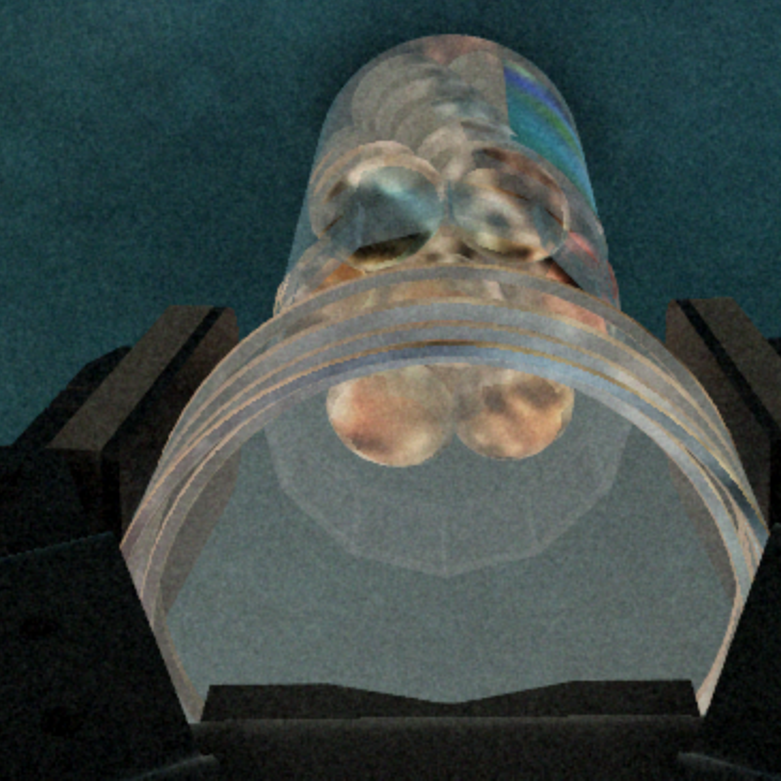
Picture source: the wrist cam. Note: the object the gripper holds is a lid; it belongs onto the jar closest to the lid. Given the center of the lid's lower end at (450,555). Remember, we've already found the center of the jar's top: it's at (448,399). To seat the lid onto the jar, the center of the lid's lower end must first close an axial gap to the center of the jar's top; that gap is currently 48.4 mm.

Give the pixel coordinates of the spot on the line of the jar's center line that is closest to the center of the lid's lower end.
(461,646)

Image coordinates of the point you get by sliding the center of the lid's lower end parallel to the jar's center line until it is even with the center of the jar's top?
(439,333)

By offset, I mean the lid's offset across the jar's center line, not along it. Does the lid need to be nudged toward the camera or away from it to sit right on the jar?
Away from it

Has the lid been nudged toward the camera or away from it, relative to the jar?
Toward it

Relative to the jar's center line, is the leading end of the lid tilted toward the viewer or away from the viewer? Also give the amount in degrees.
Away, 2°

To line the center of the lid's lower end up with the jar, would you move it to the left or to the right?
Right

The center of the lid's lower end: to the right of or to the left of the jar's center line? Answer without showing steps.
Left

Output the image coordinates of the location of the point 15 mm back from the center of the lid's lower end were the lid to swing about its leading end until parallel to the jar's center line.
(455,666)

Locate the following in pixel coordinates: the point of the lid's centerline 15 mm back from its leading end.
(453,661)
